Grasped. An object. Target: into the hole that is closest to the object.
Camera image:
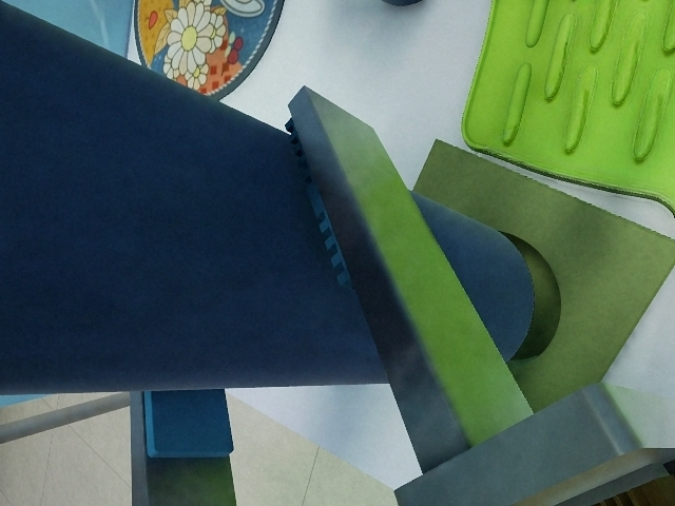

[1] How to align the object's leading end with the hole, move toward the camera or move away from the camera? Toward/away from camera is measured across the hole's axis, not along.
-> away
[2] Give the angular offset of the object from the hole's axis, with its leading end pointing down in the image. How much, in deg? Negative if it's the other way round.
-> +13
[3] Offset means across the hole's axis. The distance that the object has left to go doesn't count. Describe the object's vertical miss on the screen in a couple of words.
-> Too far up
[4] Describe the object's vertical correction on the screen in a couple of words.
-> Move it down
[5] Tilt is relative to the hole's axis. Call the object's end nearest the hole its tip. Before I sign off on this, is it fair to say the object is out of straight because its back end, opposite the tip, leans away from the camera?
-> Yes
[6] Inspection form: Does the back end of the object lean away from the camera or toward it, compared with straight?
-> The back end leans 4° away from the camera.
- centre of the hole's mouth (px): [484, 301]
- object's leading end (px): [457, 300]
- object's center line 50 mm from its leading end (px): [382, 284]
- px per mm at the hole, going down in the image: 2.2
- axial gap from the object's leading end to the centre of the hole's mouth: 34.2 mm
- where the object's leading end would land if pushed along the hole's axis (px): [485, 292]
